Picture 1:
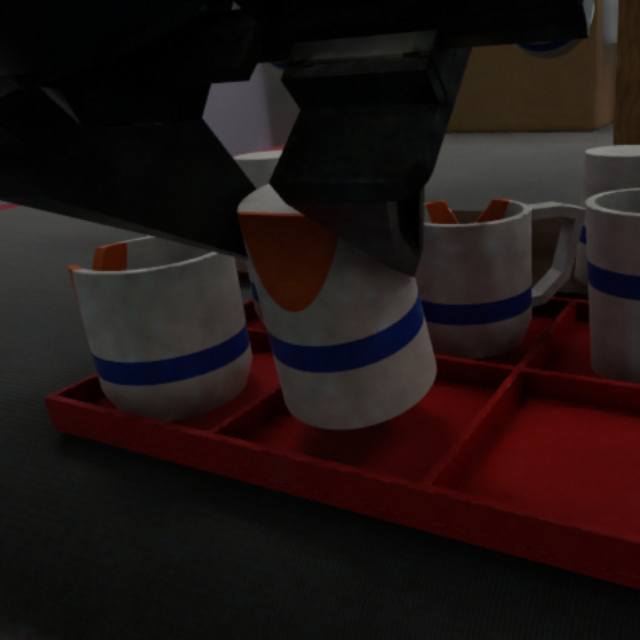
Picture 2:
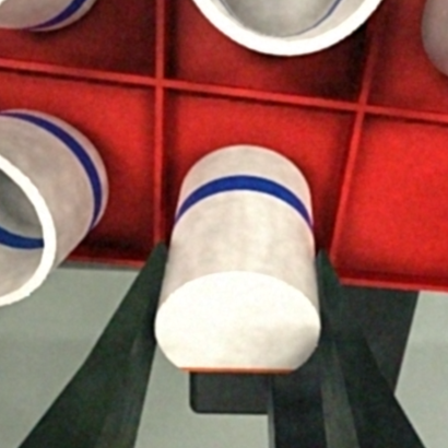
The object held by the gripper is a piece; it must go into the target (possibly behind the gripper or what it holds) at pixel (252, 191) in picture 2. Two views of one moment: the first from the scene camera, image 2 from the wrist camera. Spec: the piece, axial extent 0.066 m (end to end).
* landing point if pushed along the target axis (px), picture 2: [246, 198]

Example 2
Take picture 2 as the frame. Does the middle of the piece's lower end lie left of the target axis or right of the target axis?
left

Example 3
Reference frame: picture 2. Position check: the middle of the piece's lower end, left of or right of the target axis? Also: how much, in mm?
2.5 mm left
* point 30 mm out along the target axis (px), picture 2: [251, 218]
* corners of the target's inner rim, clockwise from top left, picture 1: [212, 433], [343, 344], [514, 369], [420, 483]
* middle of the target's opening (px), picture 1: [374, 398]
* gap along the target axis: 9.1 mm
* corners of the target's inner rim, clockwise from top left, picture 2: [162, 86], [358, 110], [325, 277], [159, 263]
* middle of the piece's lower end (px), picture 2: [245, 205]

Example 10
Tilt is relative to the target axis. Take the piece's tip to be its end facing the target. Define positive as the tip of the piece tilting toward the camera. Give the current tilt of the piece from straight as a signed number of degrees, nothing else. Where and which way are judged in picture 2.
11

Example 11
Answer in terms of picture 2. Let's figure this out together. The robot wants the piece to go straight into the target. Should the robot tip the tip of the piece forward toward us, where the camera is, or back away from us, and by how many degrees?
Back away from us, 11 degrees.
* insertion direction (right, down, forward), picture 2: [-0.05, -0.39, 0.92]

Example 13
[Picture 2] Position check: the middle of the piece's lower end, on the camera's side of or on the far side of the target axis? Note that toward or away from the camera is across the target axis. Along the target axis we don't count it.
far side

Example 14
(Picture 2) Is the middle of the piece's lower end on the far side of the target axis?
yes
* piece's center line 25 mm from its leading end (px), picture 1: [345, 315]
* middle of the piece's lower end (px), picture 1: [360, 378]
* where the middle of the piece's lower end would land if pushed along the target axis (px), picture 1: [363, 401]
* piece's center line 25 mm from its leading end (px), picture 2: [243, 243]

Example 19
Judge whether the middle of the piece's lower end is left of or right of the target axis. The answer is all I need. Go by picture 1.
left
